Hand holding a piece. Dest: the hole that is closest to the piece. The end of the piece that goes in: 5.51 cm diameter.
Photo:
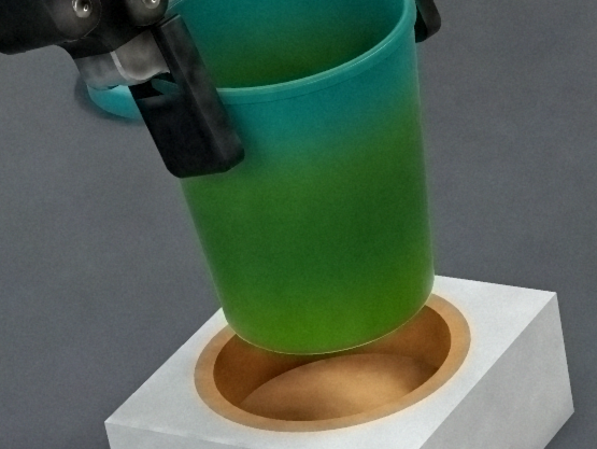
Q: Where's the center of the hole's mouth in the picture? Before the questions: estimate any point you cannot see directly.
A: (331, 354)

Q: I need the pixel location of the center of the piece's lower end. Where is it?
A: (330, 300)

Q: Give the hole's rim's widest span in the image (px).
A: 240 px

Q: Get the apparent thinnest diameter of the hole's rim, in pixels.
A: 122 px

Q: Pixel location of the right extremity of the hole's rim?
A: (450, 331)

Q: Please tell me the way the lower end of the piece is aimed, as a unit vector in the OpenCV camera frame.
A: [0.18, 0.84, 0.51]

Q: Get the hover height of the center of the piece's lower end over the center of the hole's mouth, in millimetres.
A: 15.9 mm

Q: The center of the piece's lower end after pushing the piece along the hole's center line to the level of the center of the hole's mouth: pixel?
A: (341, 354)

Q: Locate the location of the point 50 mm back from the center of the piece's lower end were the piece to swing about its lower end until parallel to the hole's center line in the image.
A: (296, 119)

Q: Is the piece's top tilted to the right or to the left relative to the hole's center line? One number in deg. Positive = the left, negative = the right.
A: 1

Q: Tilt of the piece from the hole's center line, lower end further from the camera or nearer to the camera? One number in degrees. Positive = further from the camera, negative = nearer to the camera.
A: 1

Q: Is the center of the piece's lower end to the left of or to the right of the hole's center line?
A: Right

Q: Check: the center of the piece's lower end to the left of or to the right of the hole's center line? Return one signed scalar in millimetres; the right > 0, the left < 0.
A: 2.2

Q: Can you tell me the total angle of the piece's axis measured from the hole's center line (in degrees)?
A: 1°
